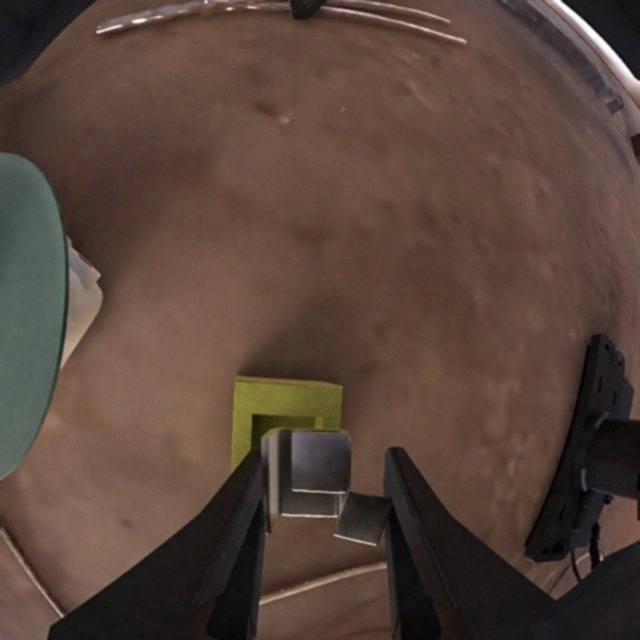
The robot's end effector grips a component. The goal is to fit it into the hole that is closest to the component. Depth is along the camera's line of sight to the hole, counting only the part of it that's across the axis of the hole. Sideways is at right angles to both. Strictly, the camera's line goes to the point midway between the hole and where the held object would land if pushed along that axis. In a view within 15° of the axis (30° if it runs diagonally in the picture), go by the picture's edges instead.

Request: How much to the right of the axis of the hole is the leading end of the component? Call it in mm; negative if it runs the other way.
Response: +4.2
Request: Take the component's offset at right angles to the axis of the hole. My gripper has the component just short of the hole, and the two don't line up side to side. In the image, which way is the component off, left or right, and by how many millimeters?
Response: Right, 4.2 mm
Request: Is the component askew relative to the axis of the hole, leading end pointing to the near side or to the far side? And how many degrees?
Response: Far side, 10°
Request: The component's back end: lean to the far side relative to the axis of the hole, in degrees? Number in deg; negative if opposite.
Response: -10
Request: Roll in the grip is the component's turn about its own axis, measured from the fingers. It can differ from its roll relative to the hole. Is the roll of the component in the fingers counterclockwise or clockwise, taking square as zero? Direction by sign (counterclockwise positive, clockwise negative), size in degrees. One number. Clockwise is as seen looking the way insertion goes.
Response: 0
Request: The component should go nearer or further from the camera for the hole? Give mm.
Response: Nearer, 4.5 mm.
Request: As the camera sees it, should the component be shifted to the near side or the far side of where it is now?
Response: the near side
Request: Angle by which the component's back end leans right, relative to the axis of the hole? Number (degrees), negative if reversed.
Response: -13
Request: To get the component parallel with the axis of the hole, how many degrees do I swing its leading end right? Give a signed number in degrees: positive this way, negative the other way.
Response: -13
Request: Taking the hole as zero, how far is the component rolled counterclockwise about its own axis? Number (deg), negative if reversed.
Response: +3
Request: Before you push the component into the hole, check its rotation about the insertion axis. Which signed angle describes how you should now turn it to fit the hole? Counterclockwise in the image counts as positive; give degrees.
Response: -3°
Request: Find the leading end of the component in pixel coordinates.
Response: (309, 473)
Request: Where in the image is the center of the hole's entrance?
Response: (286, 457)
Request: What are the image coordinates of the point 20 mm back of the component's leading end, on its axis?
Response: (305, 493)
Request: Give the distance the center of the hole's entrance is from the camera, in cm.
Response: 12.6 cm
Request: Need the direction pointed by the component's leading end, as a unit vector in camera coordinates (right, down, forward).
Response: [0.02, 0.17, 0.98]
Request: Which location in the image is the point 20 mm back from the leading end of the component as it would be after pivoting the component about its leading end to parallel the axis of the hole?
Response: (324, 495)
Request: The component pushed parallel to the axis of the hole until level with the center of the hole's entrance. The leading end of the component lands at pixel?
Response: (301, 461)
